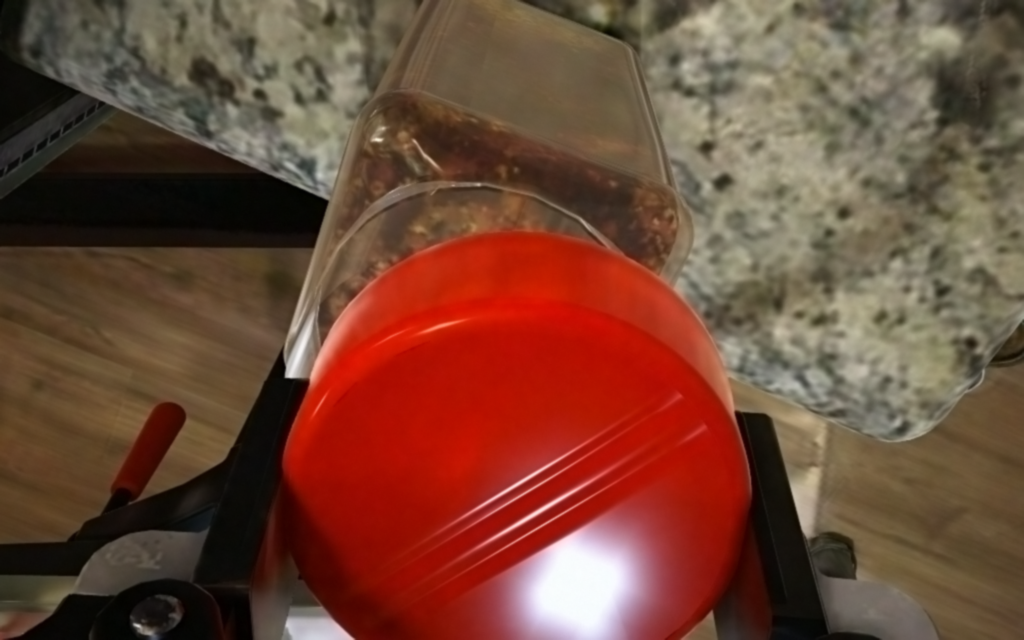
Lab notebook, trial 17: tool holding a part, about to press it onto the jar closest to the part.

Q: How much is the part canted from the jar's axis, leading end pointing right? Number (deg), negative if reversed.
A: 0
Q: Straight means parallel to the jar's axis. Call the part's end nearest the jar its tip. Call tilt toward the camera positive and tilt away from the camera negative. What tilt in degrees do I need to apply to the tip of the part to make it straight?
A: +3°
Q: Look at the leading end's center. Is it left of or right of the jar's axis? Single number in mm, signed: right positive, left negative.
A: 7.5
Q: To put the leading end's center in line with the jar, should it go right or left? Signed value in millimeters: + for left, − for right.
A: 7.5
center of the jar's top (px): (464, 416)
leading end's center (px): (518, 427)
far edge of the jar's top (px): (451, 559)
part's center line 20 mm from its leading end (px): (514, 512)
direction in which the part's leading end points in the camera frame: [0.03, -0.41, 0.91]
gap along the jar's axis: 2.4 mm
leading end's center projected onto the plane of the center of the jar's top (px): (519, 417)
